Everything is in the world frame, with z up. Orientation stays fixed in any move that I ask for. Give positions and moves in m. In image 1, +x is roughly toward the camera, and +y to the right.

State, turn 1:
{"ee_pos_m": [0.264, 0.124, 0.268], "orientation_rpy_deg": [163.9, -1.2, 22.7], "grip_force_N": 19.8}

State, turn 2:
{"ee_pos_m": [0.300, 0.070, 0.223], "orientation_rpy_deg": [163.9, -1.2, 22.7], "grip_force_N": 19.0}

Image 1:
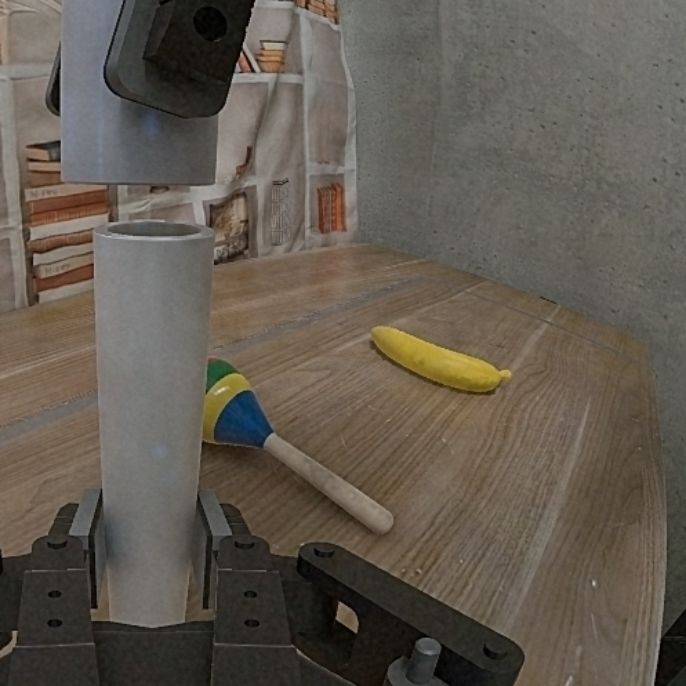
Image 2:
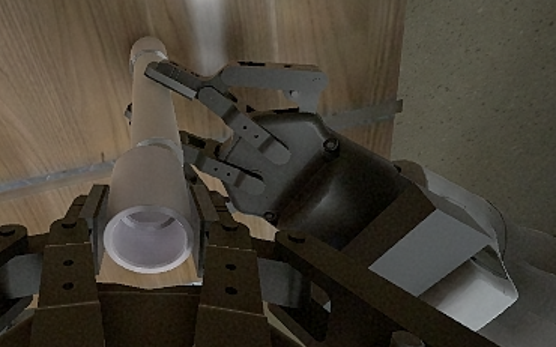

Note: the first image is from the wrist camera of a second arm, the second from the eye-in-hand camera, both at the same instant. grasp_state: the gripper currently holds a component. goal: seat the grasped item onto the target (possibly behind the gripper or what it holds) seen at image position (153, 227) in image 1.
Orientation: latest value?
[163.9, -1.2, 22.7]
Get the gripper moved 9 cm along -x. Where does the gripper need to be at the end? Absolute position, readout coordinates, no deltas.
[0.210, 0.070, 0.223]
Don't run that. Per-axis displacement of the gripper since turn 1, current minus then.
[0.036, -0.054, -0.045]
